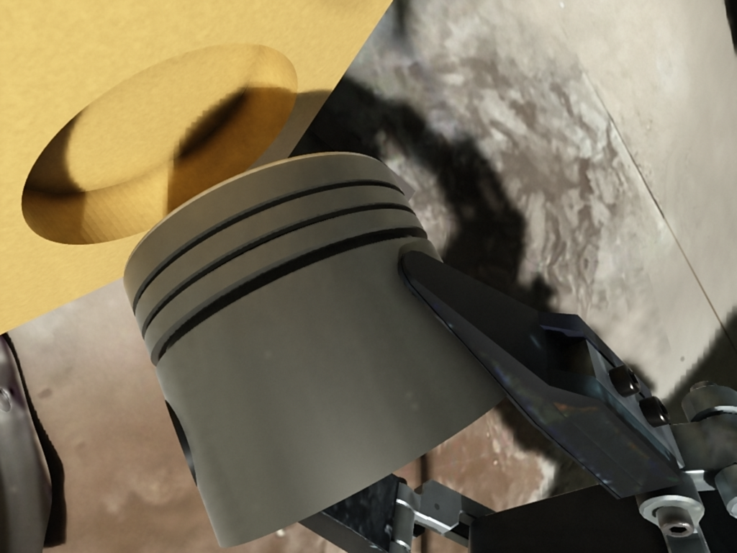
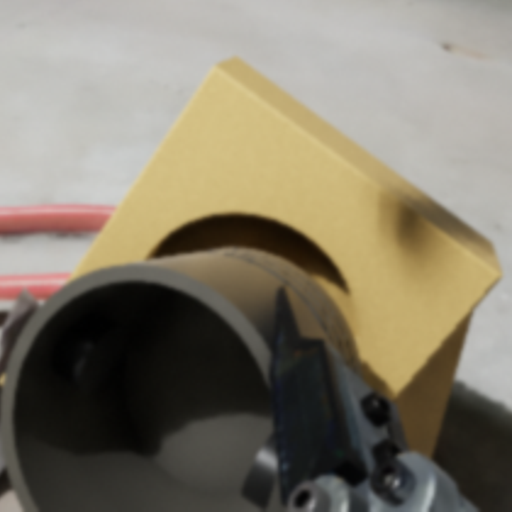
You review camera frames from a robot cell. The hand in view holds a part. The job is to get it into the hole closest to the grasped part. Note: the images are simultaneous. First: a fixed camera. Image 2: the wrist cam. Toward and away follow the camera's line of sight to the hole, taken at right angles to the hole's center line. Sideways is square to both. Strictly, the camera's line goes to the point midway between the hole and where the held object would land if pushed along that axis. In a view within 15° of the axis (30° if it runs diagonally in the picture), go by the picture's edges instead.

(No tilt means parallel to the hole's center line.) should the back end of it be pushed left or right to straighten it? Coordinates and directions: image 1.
right
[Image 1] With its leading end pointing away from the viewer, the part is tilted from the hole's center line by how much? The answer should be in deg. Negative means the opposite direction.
13
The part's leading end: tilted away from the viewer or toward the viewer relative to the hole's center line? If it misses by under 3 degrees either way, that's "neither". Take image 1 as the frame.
Away
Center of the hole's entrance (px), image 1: [181, 157]
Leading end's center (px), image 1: [271, 240]
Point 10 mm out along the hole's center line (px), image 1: [209, 194]
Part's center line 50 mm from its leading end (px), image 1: [372, 454]
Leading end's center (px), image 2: [238, 375]
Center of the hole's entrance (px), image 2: [240, 325]
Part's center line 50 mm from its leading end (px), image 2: [137, 430]
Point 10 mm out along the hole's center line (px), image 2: [232, 340]
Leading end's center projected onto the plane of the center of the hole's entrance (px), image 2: [257, 333]
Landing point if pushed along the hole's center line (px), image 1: [201, 148]
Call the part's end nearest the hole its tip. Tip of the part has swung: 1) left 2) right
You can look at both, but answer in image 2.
2
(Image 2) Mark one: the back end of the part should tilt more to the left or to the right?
right
